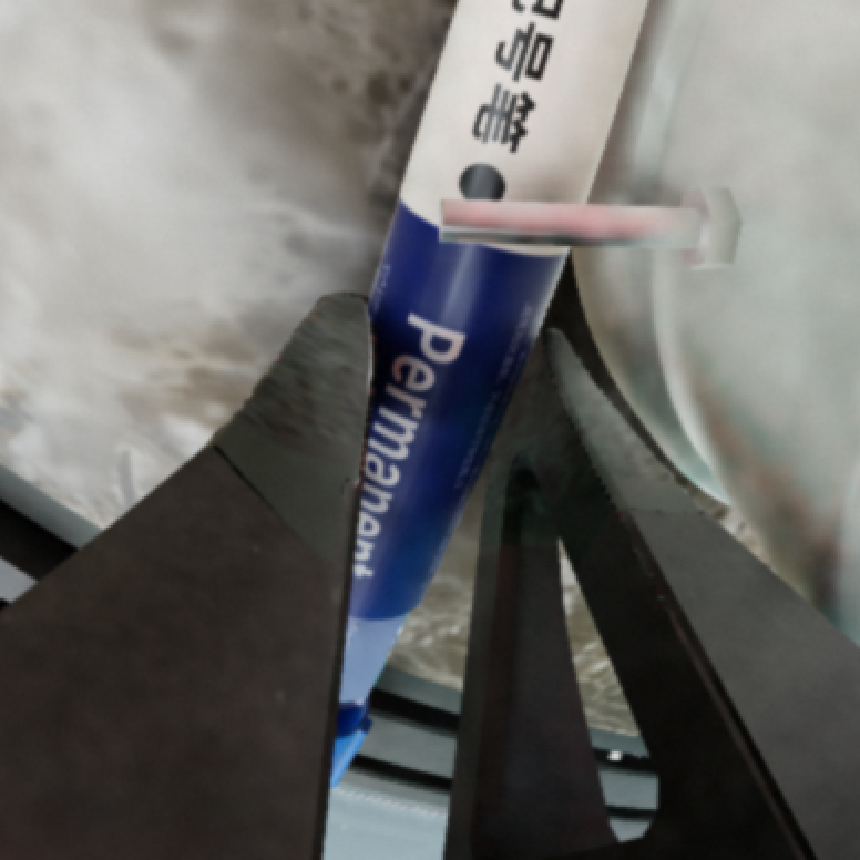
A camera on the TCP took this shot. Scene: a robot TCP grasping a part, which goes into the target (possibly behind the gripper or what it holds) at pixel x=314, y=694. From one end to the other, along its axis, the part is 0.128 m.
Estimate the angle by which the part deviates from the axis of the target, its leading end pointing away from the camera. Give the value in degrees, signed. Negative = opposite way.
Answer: 1.4
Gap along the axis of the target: 12 mm

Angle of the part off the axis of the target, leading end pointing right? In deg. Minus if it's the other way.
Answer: 1.0
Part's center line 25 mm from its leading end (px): [358, 580]
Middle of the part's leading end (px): [324, 669]

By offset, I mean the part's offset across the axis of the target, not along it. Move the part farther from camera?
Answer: Yes

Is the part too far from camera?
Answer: No
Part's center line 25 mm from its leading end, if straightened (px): [362, 578]
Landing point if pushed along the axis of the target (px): [309, 703]
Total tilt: 1.7 degrees
